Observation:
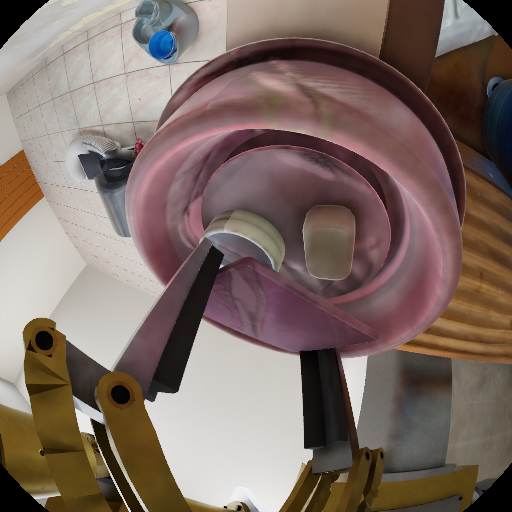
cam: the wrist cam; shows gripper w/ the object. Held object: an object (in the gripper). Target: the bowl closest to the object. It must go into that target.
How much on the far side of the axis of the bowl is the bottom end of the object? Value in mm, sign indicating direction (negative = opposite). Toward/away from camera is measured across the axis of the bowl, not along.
13
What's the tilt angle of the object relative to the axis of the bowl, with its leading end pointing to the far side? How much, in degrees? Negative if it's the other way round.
0
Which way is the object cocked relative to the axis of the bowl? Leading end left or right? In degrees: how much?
0 degrees
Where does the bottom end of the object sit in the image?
[268, 311]
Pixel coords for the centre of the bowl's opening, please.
[270, 294]
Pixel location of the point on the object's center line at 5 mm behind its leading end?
[265, 319]
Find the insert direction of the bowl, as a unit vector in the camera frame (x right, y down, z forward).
[0.31, -0.72, 0.63]
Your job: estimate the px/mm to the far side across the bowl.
1.1
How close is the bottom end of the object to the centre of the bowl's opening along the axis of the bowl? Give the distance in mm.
2 mm
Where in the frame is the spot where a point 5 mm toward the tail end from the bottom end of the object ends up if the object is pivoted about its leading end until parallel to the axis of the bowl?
[265, 319]
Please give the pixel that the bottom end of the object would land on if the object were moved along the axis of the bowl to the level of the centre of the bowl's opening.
[269, 308]
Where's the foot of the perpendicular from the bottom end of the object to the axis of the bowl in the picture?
[269, 298]
